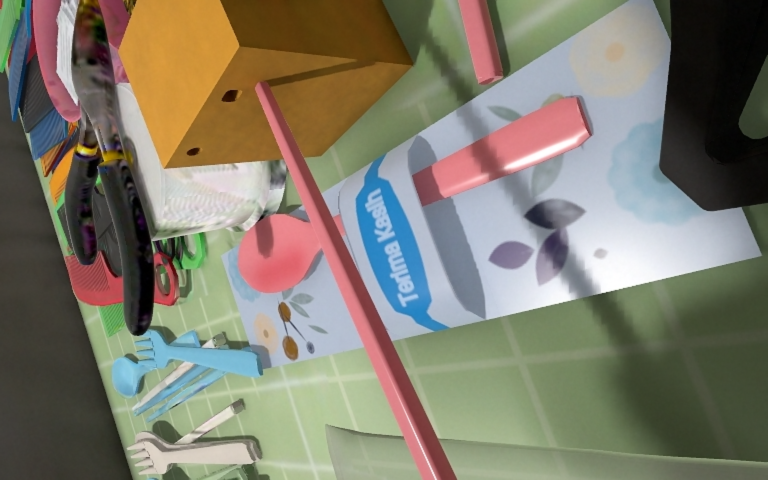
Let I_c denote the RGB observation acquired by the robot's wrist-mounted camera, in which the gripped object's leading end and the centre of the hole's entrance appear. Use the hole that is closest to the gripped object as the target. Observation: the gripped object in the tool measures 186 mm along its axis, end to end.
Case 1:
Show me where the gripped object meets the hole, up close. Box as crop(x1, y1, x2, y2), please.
crop(190, 0, 370, 180)
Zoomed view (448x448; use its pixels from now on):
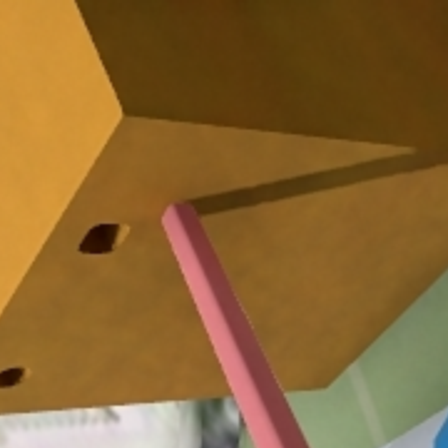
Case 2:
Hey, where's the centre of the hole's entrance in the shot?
(104,238)
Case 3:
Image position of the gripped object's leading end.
(177,213)
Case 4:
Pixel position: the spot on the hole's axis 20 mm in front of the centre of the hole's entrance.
(175,406)
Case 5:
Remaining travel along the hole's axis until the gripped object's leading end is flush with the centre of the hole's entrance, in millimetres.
0.2 mm
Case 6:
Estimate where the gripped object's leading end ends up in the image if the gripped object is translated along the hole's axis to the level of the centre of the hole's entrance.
(176,211)
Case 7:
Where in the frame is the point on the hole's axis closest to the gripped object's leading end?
(104,240)
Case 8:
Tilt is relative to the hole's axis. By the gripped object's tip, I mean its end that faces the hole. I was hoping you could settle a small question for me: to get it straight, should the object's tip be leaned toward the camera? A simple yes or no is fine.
Yes
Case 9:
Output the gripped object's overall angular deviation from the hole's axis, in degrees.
6
